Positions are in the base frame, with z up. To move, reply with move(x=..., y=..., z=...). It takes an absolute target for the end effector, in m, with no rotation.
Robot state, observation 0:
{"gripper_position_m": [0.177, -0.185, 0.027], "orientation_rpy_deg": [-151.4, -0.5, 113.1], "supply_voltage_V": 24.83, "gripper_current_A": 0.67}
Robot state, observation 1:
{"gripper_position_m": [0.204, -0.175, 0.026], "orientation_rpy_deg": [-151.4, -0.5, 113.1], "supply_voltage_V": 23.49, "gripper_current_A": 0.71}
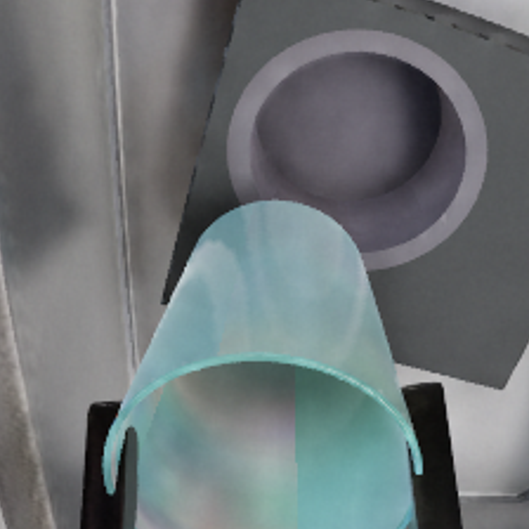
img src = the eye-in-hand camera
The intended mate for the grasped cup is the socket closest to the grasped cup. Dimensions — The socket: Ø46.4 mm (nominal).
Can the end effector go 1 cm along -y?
move(x=0.204, y=-0.185, z=0.026)

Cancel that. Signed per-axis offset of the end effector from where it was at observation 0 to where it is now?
[0.027, 0.010, -0.001]
